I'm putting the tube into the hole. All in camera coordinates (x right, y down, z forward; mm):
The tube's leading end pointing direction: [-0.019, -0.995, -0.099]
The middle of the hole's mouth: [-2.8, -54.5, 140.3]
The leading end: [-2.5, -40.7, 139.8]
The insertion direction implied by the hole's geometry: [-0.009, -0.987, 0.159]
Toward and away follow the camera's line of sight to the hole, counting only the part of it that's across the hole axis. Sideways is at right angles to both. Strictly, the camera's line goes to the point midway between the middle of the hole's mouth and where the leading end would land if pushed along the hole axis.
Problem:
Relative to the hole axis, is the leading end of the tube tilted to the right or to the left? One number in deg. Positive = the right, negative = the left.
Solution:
-1

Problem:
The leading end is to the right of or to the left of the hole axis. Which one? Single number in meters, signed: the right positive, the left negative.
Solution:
0.000

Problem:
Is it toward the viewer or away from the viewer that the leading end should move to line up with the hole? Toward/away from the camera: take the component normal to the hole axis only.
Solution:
toward

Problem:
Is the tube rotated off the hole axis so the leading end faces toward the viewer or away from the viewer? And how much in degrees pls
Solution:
toward, 15°
